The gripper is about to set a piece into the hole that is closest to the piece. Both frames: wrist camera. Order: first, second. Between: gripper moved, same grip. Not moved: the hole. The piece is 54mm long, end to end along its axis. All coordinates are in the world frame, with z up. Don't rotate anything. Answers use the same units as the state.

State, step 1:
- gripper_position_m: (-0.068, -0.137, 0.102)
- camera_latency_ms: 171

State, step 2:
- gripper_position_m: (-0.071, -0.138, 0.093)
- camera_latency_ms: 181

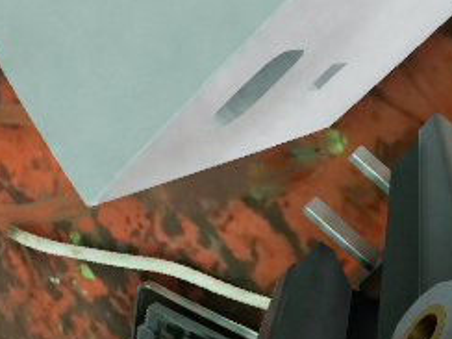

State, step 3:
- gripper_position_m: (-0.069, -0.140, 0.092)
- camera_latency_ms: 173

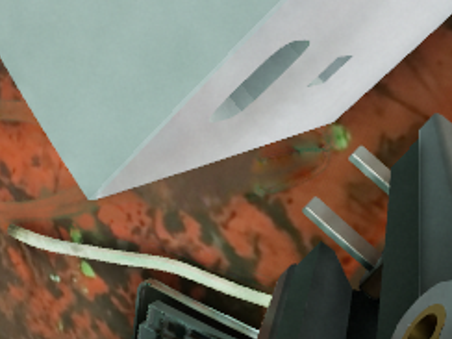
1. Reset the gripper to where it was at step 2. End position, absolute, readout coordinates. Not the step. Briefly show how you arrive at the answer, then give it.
Now at (-0.069, -0.140, 0.092)
Move by (-0.002, 0.002, 0.001)
x: -0.069 - 0.002 = -0.071
y: -0.140 + 0.002 = -0.138
z: 0.092 + 0.001 = 0.093
Final answer: (-0.071, -0.138, 0.093)
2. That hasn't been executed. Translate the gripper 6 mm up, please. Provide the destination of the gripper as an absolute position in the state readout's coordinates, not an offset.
(-0.069, -0.140, 0.098)
